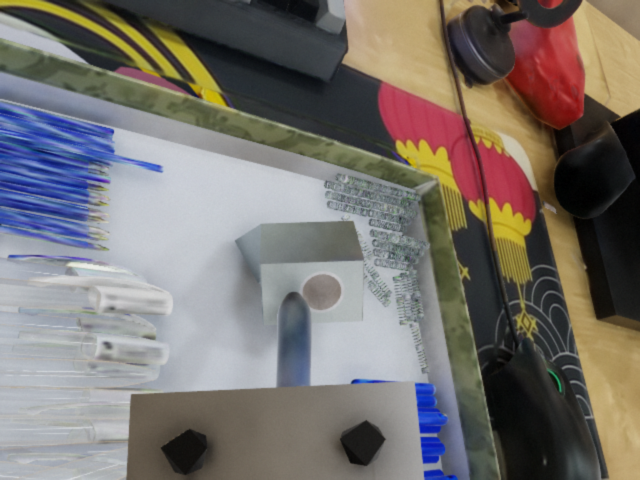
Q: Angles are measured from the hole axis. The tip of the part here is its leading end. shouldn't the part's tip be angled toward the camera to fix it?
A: no

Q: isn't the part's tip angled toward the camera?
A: yes

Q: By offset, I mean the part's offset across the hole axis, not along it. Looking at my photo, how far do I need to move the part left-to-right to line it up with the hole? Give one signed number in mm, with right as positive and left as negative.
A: +11.2 mm
